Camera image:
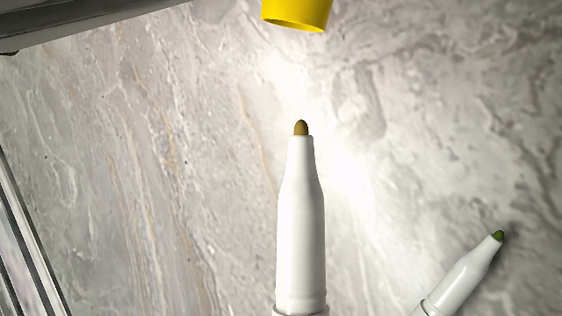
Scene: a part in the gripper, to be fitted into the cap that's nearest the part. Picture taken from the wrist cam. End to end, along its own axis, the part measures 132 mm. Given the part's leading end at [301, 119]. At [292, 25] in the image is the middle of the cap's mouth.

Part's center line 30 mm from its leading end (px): [300, 293]
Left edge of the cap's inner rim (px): [263, 19]
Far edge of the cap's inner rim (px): [292, 28]
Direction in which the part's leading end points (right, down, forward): [0.00, -1.00, -0.06]
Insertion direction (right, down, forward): [0.19, -0.97, -0.14]
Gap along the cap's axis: 15 mm
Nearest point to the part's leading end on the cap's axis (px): [275, 114]

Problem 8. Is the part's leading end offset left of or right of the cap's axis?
Right

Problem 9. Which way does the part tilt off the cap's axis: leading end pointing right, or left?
Left

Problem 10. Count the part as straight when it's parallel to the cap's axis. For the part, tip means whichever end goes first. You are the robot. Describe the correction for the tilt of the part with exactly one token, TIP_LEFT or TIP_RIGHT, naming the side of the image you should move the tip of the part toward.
TIP_RIGHT

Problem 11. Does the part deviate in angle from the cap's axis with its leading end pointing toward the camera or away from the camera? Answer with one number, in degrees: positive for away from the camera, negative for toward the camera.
5

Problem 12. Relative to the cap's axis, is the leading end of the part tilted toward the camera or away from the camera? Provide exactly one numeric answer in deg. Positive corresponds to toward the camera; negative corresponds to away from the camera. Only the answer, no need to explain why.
-5
